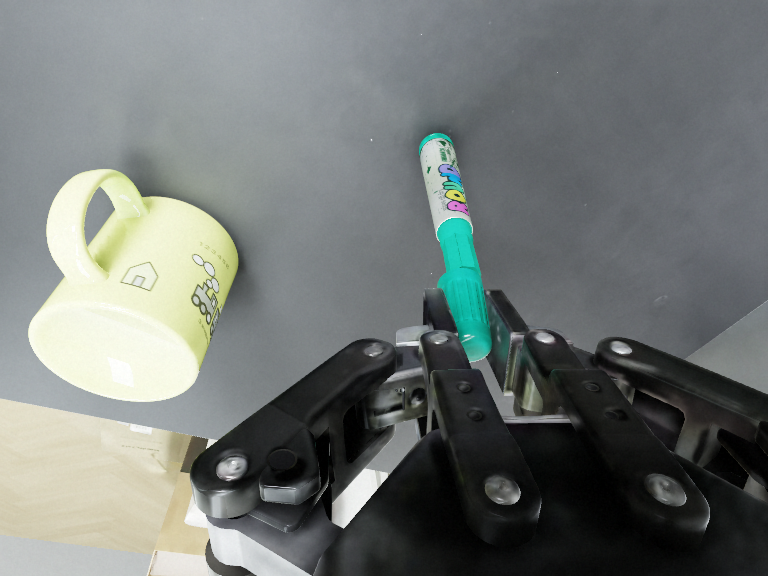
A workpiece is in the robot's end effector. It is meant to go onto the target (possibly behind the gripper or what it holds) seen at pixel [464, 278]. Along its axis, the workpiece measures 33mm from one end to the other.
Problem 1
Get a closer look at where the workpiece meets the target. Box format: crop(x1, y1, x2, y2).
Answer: crop(360, 240, 520, 400)
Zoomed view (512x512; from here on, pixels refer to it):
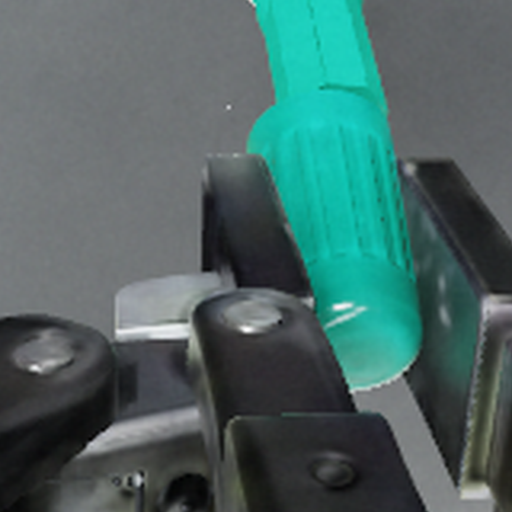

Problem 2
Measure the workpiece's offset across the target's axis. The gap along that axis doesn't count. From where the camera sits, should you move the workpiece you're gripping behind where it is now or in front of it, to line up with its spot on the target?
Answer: Behind

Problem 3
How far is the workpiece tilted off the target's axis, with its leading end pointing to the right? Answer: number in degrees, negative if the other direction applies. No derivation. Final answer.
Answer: +1
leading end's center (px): [317, 142]
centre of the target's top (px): [335, 122]
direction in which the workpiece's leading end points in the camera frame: [0.01, -0.69, 0.73]
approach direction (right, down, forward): [-0.01, -0.67, 0.74]
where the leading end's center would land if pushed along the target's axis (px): [312, 117]
